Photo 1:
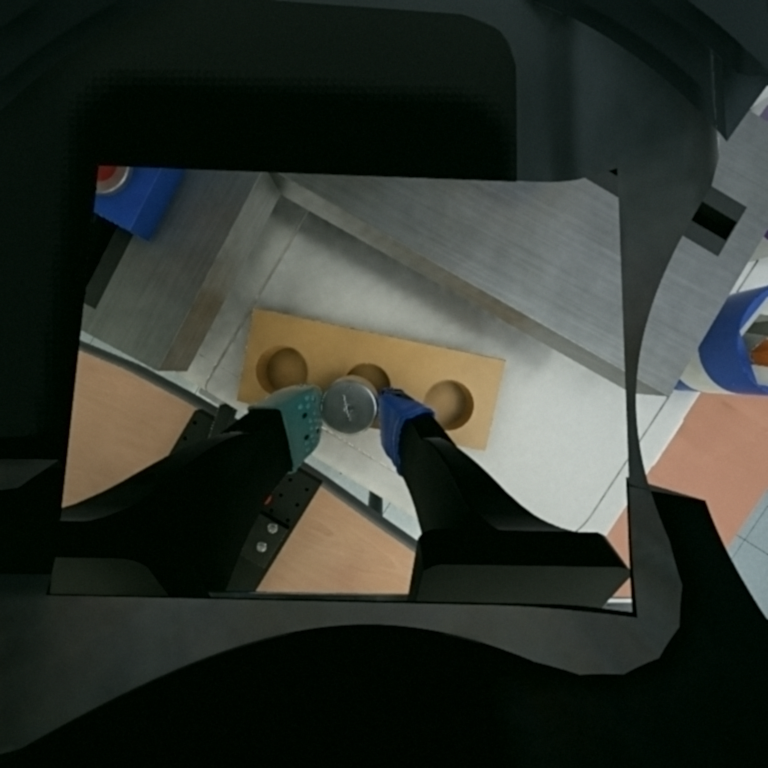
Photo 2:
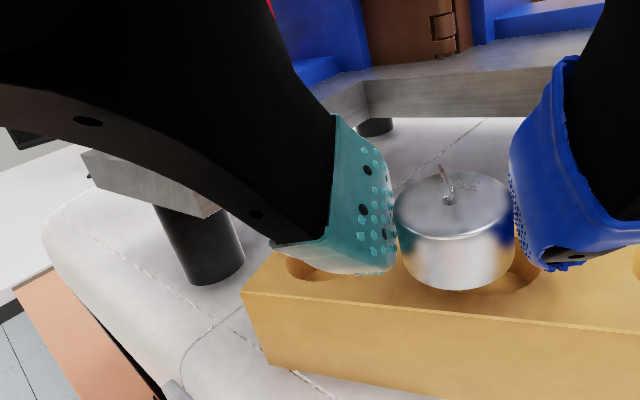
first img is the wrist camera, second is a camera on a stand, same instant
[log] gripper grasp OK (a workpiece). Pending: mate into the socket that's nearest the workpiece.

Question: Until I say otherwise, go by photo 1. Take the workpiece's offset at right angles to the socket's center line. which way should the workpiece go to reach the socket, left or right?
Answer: right
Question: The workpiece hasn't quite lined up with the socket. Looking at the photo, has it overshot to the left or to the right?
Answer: It has overshot to the left.
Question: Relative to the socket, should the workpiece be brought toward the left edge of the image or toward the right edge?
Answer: It should be brought toward the right edge.
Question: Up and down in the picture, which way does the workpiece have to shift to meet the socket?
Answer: Up
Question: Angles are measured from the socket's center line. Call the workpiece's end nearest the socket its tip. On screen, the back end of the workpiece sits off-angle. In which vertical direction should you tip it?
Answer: Up
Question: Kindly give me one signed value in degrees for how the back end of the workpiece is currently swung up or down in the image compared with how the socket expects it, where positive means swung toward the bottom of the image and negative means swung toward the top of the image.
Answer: +6°
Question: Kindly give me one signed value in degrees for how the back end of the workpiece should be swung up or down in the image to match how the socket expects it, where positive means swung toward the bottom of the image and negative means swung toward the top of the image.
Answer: -6°
